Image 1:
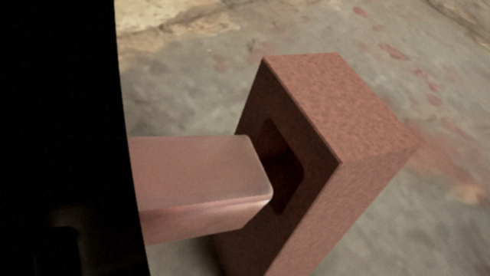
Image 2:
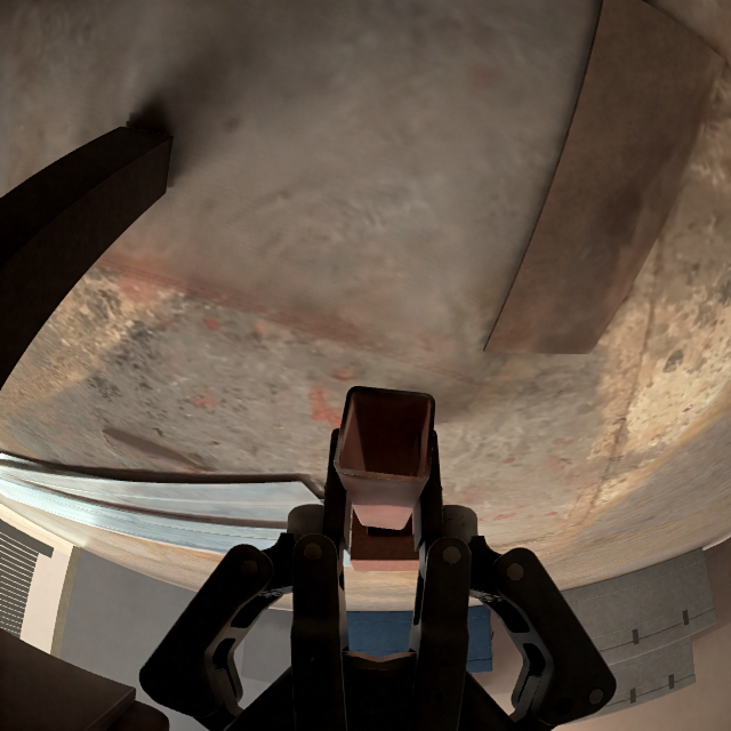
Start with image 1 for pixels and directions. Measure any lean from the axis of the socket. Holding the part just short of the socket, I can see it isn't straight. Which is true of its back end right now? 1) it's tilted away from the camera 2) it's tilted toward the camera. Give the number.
2
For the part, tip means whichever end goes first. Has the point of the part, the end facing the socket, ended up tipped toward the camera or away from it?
Away from it
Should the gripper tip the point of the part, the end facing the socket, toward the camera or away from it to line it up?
Toward the camera
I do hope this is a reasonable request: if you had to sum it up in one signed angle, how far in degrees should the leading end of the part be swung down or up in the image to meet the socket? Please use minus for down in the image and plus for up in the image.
+6°
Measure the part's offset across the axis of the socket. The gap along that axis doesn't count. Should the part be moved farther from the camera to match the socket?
Yes
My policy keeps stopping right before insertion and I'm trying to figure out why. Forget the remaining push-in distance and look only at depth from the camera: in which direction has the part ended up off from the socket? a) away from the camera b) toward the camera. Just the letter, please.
b
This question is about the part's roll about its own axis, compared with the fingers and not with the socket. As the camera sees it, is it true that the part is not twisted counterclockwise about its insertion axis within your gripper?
Yes
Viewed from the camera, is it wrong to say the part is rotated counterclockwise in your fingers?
Yes
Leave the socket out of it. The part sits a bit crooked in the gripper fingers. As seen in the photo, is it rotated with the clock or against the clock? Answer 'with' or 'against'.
with
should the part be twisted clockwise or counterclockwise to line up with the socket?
counterclockwise
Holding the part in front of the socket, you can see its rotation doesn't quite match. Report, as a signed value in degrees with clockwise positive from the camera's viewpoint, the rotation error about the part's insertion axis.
+7 degrees
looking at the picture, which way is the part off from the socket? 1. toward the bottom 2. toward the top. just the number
1
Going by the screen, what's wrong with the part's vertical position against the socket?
It's low
